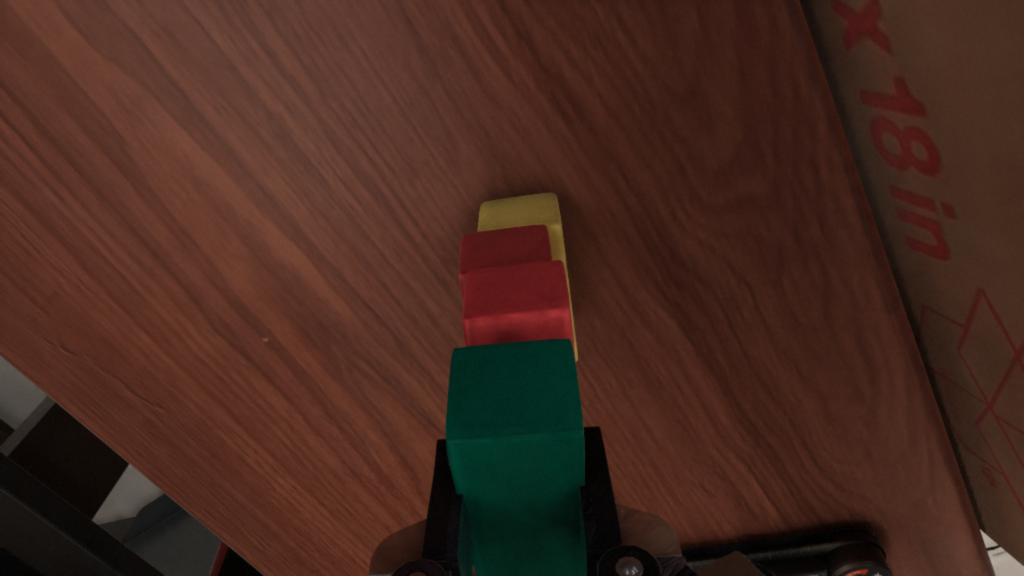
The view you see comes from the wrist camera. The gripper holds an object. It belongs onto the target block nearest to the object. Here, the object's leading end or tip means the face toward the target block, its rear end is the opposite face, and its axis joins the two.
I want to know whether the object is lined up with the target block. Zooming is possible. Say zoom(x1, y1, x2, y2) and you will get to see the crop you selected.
zoom(350, 186, 740, 576)
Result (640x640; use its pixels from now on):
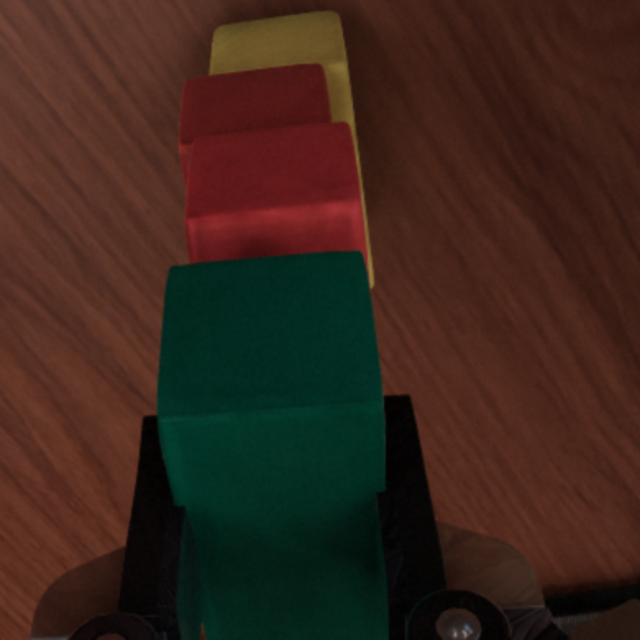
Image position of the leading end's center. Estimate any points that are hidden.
[280, 389]
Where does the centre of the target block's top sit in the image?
[290, 357]
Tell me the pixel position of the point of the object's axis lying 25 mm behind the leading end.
[287, 524]
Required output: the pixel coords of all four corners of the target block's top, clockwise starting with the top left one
[177, 220], [365, 201], [387, 476], [226, 489]
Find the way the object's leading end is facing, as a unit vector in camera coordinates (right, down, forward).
[-0.03, -0.62, 0.79]
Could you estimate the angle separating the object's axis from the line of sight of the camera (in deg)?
49.8°
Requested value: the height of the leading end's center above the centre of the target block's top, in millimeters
10 mm
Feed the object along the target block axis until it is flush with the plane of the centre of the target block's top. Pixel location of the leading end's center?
[279, 348]
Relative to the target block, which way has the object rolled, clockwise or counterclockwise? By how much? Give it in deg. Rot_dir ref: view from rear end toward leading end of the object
clockwise, 1.4°
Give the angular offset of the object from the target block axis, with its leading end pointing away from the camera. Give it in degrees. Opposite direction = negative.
-8.4
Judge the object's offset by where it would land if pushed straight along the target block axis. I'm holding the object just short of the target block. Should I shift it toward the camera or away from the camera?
I should shift it away from the camera.
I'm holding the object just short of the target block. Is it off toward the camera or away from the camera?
It's off toward the camera.
